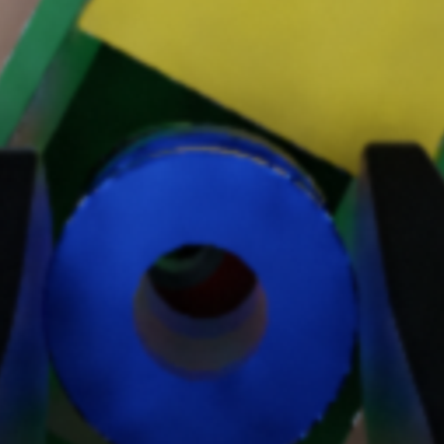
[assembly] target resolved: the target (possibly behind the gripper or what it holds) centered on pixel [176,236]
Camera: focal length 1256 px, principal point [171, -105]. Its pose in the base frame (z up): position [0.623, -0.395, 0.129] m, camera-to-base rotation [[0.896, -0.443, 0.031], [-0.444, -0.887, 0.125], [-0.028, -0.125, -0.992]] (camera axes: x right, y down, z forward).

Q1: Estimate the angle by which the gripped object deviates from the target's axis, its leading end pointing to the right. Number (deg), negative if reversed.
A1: +1
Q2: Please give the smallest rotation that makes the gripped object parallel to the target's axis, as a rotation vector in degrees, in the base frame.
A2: [-3, 2, 0]
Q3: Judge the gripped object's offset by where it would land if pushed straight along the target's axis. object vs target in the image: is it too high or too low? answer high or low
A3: high
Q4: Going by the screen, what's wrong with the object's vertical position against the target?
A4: It's high
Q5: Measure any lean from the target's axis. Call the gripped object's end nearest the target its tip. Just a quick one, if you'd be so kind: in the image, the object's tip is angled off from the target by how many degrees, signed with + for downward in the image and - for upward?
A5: -4°
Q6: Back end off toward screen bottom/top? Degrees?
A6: Toward screen bottom, 4°
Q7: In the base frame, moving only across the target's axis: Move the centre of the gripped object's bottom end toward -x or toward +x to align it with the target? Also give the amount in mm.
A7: 2.5 mm -x
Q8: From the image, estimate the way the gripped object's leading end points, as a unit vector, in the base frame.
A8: [0.04, 0.05, -1.00]
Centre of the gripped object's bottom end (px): [203, 260]
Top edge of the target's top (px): [176, 125]
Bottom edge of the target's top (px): [176, 349]
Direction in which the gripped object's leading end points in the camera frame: [0.04, 0.06, 1.00]
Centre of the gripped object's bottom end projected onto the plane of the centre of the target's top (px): [204, 227]
